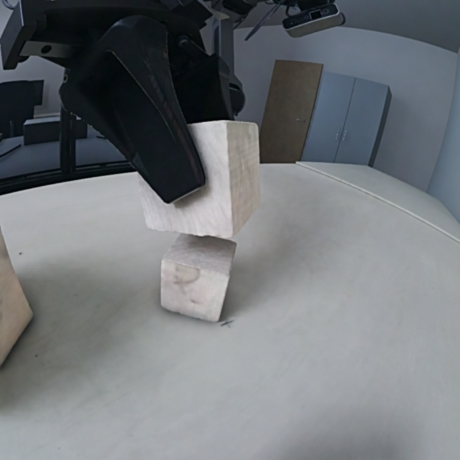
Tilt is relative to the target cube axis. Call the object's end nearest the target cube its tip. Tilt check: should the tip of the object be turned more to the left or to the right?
left
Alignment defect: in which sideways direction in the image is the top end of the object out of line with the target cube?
Left
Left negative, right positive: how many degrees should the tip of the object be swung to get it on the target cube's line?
-14.2°
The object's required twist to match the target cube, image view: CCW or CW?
CCW
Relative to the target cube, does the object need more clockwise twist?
No.
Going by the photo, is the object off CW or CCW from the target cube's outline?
It's off 13.2° CW.
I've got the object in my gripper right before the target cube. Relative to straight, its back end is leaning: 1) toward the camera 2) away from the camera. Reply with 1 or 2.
2
